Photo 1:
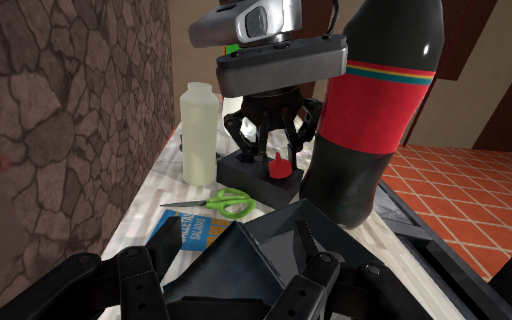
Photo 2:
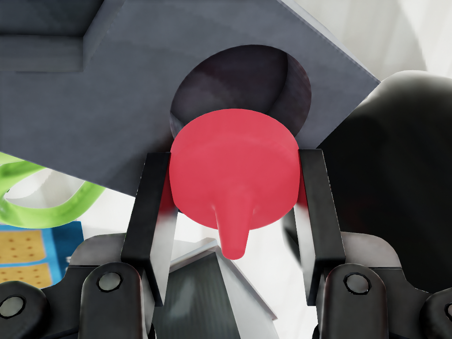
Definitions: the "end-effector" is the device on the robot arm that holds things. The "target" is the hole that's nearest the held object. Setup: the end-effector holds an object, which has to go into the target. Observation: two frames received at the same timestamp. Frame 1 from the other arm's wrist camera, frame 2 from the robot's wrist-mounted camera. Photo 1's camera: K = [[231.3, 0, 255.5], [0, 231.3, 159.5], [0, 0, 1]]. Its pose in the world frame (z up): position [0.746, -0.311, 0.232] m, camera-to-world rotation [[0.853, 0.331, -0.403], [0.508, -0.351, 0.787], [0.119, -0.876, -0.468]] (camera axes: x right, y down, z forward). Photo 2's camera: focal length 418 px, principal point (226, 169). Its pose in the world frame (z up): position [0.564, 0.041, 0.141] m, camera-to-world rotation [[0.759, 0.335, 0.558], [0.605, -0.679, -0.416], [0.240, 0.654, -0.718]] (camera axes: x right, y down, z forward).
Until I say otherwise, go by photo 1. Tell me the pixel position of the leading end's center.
(279, 171)

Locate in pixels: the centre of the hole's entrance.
(279, 170)

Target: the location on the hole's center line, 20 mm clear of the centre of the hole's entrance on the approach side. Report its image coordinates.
(281, 160)

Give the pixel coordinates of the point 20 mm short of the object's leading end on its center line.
(278, 160)

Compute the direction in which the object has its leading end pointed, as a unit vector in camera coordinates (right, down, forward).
[0.15, 0.85, 0.50]

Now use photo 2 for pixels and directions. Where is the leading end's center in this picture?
(234, 162)

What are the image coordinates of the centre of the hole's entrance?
(242, 113)

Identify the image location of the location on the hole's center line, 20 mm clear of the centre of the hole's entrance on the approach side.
(262, 156)

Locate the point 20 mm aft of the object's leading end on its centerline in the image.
(234, 211)

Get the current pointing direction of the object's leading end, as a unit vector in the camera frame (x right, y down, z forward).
[0.03, -0.68, 0.73]

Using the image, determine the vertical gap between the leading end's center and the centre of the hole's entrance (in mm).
6.4 mm

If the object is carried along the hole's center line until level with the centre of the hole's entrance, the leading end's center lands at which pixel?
(229, 149)

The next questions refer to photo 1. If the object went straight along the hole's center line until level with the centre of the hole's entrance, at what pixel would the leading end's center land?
(278, 174)

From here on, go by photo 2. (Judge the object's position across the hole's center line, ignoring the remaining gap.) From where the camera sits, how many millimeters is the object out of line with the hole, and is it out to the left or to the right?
7.9 mm, to the left

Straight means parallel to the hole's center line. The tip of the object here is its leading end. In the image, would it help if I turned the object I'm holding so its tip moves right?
No

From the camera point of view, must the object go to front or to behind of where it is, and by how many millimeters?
To front, 10.8 mm

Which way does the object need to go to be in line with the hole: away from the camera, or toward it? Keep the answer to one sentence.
It needs to go toward the camera.
